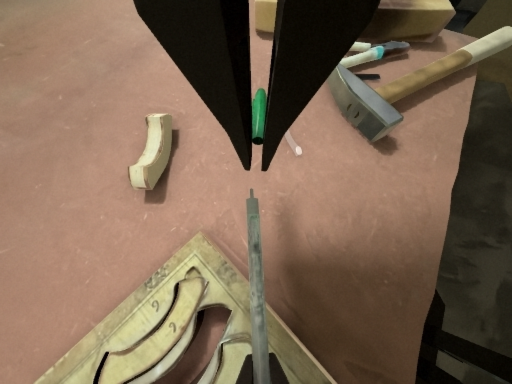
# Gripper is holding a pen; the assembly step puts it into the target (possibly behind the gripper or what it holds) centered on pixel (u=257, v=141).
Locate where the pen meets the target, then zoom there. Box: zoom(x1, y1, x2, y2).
zoom(180, 100, 320, 240)
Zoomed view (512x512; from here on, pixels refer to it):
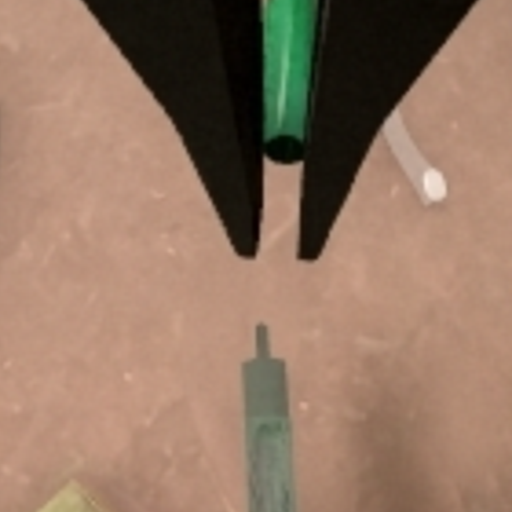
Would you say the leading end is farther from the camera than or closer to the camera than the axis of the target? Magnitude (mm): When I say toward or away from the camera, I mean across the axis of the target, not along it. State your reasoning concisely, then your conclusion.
Leading end at (261, 323), target at (285, 150)
Gap along the axis ≈ 33.8 mm
Pushed straight in, it lands at (273, 155)
Its miss has a component of 5.8 px farther from the camera
Scale that way ≈ 3.42 px/mm
Offset = 5.8 / 3.42 = 1.7 mm
So: farther, 1.7 mm
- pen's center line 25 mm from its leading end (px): (269, 475)
